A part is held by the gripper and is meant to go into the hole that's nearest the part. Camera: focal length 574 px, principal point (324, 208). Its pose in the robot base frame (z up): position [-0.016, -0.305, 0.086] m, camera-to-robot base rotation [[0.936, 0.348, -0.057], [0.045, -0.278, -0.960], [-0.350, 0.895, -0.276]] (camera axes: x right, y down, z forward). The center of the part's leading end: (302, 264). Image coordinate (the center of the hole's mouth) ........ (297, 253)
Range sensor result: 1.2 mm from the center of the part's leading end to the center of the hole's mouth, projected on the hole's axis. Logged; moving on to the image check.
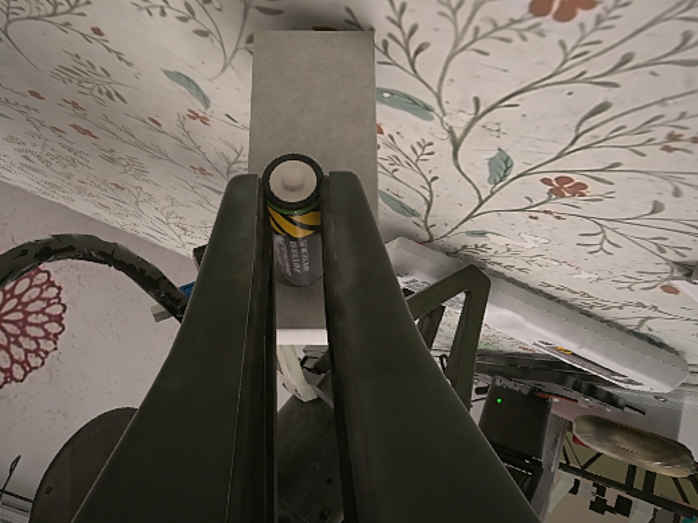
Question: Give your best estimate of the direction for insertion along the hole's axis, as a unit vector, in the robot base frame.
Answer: [0.05, -1.00, 0.00]

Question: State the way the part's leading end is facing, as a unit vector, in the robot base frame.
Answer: [0.08, -0.99, 0.09]

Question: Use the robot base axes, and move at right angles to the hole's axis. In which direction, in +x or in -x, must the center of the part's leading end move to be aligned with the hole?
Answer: -x

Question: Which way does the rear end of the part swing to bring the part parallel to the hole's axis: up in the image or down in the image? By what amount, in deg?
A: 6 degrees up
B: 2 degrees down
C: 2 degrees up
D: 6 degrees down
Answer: D

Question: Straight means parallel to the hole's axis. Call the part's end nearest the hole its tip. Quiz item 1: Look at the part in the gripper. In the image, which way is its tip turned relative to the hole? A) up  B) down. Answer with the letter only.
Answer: B

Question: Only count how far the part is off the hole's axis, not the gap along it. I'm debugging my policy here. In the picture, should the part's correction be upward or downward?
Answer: Upward

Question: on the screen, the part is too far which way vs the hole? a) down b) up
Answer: a

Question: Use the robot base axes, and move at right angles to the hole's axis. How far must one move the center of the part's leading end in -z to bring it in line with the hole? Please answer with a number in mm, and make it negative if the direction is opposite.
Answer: 2

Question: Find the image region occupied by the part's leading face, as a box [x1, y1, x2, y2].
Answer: [280, 242, 325, 286]

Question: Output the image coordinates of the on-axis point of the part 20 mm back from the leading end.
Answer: (299, 232)

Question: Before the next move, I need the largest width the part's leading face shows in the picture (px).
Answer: 46

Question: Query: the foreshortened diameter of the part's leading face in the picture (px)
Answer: 43

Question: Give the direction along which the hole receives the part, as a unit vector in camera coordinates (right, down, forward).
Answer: [0.00, 0.29, 0.96]

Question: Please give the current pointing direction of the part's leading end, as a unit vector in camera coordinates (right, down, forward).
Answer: [0.00, 0.39, 0.92]

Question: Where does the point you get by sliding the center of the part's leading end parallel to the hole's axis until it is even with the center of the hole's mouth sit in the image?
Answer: (303, 265)
